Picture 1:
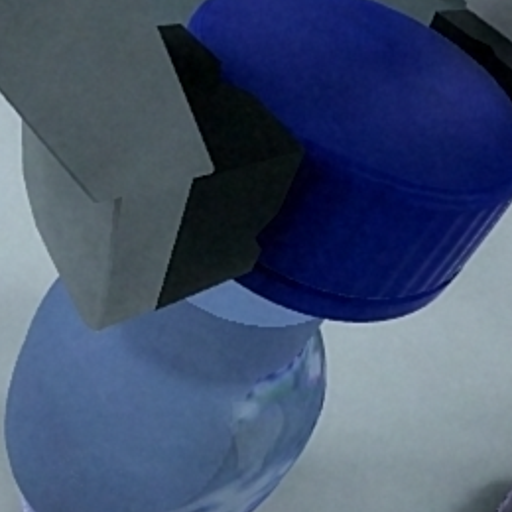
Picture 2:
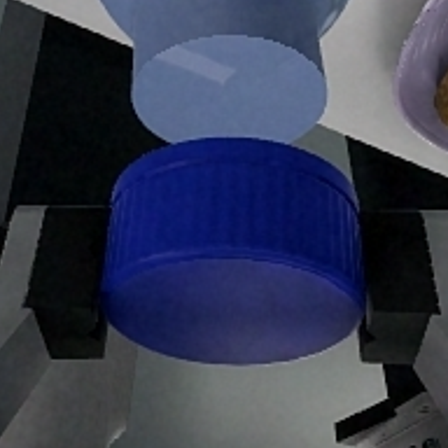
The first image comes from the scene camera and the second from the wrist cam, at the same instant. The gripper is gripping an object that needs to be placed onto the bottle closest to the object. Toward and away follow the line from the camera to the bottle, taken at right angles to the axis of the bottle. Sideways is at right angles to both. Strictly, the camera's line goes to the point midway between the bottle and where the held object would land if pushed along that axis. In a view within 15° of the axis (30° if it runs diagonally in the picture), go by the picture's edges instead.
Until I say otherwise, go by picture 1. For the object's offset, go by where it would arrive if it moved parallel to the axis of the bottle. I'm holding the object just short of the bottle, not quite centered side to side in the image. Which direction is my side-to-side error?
Rightward.

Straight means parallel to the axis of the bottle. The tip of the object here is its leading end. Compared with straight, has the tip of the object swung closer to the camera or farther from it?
farther

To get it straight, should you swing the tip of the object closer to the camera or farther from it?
closer

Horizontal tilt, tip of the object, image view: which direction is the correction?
Left

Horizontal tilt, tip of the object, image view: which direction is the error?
Right

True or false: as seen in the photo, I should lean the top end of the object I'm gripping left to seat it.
False

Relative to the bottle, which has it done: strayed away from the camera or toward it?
toward

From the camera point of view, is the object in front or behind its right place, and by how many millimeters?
In front, 4 mm
